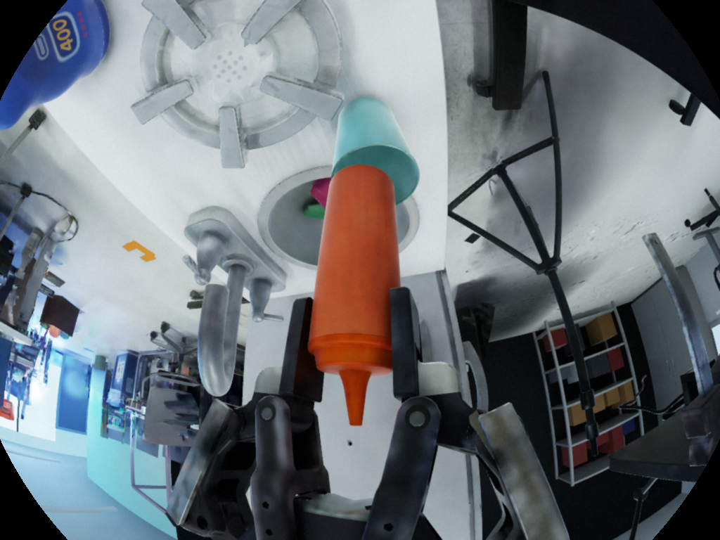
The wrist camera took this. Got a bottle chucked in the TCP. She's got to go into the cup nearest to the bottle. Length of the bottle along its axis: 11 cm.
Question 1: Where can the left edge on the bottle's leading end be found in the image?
(330, 191)
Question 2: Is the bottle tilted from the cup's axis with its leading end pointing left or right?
Right
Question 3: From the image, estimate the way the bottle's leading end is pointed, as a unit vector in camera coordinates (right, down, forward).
[0.03, -0.86, 0.51]
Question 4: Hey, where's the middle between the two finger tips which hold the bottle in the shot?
(356, 303)
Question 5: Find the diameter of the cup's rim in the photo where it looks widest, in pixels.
84 px
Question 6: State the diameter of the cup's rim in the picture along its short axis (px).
63 px
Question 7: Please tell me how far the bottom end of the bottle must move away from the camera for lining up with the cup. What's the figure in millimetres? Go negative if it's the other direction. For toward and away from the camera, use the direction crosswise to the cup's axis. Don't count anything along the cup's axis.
-0.8
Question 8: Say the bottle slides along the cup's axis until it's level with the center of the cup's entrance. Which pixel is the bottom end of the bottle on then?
(361, 183)
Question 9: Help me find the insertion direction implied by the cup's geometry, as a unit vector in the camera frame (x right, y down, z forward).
[-0.06, -0.86, 0.51]
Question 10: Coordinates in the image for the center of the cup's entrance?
(375, 180)
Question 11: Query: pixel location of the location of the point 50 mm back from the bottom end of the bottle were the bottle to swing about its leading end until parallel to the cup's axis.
(369, 271)
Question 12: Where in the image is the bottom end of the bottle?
(361, 188)
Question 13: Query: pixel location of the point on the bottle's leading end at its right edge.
(394, 186)
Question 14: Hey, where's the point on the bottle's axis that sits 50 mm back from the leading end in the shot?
(358, 271)
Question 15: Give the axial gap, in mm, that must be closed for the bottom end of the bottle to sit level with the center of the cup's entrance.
4.0 mm
